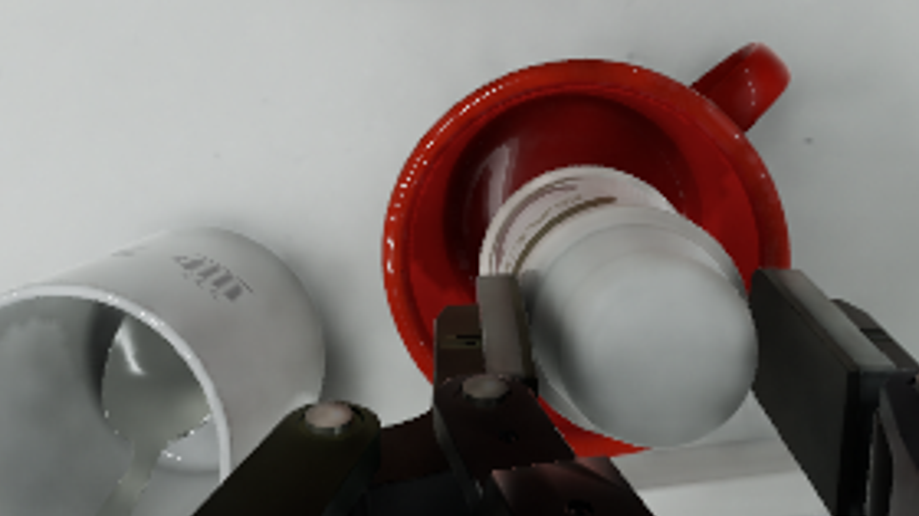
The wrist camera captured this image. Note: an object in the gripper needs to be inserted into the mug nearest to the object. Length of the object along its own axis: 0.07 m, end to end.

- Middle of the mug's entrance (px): [580, 262]
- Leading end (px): [586, 271]
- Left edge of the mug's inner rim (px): [399, 258]
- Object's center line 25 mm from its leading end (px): [607, 294]
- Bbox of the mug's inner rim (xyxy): [400, 80, 769, 441]
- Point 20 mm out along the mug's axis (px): [584, 277]
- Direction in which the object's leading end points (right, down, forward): [0.05, -0.04, 1.00]

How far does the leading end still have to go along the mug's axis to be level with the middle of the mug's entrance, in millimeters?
Unclear when looking along the axis: probably 0 to 19 mm. A look from the side would help.
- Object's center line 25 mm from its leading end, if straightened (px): [593, 293]
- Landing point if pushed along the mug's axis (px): [582, 261]

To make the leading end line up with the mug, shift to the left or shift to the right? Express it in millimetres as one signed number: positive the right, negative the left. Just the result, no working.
-0.6

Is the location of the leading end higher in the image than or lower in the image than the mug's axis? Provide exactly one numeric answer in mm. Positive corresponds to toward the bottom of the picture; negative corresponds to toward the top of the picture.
-0.2
